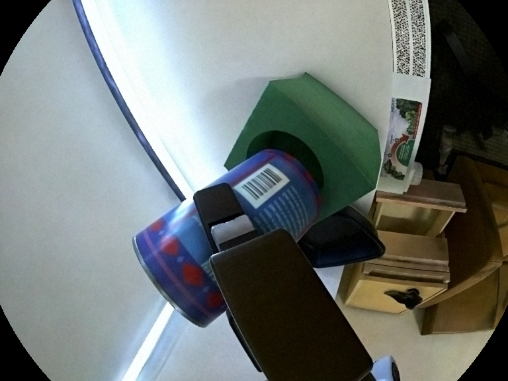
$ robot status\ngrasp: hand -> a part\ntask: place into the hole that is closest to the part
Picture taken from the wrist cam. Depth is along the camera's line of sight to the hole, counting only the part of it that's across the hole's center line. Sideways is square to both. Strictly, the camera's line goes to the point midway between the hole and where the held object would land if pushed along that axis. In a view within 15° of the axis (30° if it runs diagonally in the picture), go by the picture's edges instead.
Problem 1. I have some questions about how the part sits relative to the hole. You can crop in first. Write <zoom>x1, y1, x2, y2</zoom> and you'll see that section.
<zoom>100, 70, 380, 350</zoom>
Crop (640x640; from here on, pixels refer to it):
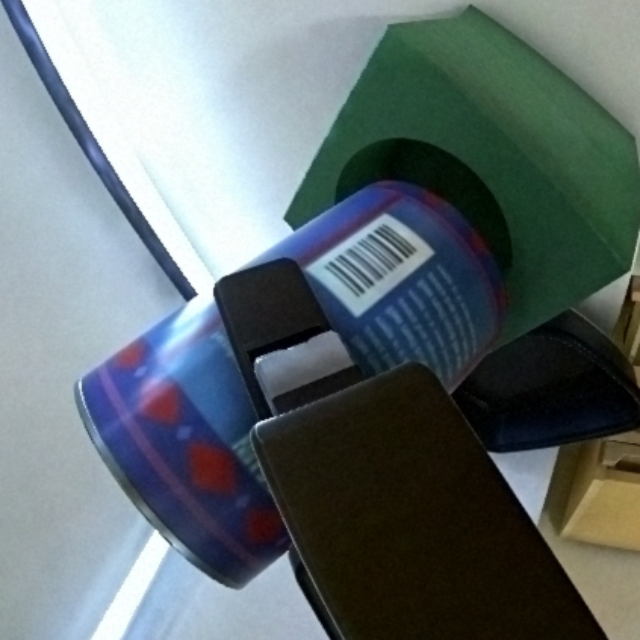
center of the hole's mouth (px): (414, 237)
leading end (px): (422, 272)
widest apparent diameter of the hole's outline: 205 px
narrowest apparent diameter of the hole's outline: 152 px
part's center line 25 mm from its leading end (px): (375, 311)
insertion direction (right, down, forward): [0.61, -0.50, 0.61]
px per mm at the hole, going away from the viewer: 2.0
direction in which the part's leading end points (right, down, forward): [0.71, -0.53, 0.46]
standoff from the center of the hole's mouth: 8.0 mm
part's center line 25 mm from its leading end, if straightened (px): (383, 310)
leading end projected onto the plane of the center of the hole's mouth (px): (433, 261)

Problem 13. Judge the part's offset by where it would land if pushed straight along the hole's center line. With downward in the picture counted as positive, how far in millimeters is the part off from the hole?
+11.1 mm

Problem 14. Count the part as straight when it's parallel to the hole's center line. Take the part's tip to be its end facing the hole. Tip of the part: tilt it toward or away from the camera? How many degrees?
Away, 10°
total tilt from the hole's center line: 10°
